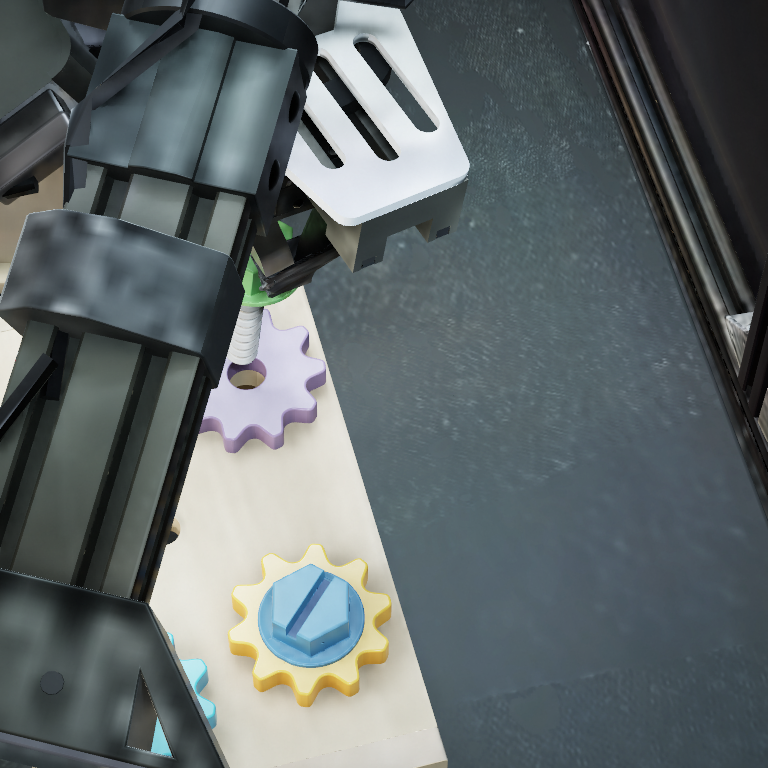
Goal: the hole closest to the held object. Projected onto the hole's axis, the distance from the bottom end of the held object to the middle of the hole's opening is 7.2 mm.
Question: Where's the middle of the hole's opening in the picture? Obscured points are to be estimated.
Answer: (246, 372)
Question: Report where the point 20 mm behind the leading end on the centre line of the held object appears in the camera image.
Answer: (244, 315)
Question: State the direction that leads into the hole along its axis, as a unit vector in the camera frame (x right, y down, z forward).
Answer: [0.00, 0.53, 0.85]
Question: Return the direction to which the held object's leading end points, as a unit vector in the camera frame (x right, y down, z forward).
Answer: [-0.12, 0.60, 0.79]
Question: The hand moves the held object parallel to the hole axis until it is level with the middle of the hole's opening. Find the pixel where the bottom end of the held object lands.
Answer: (240, 364)
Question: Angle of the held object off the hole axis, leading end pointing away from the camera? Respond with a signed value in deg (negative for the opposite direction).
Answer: -4
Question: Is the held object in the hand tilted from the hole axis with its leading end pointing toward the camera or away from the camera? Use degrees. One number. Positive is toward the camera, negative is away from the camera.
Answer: 4
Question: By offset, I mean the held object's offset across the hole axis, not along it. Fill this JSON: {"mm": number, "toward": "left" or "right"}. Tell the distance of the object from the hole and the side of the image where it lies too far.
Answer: {"mm": 2, "toward": "left"}
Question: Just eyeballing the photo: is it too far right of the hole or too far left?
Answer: It's too far left.
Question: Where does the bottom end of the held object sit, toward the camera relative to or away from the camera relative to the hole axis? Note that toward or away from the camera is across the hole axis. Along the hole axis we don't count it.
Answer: away
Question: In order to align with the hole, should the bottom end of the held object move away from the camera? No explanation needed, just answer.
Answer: no
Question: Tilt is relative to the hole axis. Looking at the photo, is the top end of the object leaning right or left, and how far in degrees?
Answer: Right, 7°
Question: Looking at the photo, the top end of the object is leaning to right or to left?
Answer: right
